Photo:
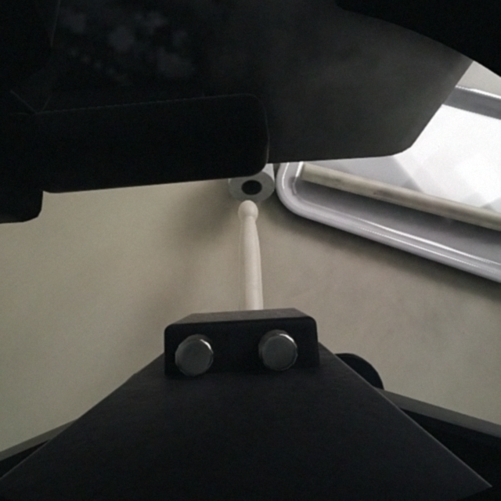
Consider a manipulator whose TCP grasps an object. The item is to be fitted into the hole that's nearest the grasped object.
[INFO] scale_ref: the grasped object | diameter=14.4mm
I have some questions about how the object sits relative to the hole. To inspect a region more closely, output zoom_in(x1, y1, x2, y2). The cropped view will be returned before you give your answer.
zoom_in(210, 170, 310, 270)
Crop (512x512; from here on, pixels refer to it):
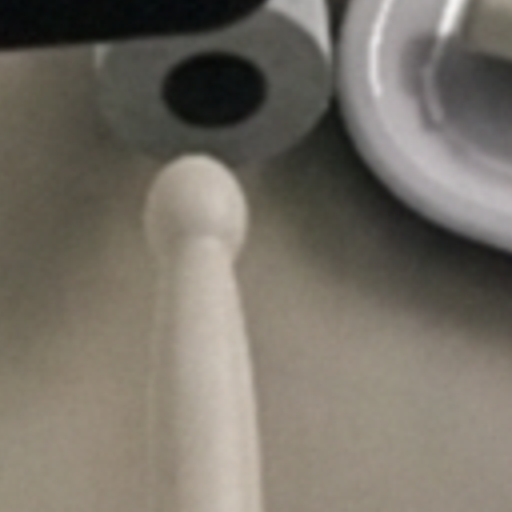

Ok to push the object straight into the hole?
Not yet. Shift the object 4 mm to the right. Then push it straight in.
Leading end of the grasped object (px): [194, 165]
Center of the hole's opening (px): [214, 91]
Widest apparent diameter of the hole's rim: 100 px
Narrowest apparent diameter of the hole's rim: 72 px
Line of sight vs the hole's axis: 45 deg
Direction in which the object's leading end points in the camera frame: [-0.03, -0.86, 0.50]
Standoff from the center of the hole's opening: 14 mm
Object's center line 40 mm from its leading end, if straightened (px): [203, 399]
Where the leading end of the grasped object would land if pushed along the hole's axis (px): [191, 93]
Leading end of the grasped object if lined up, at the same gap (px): [218, 163]
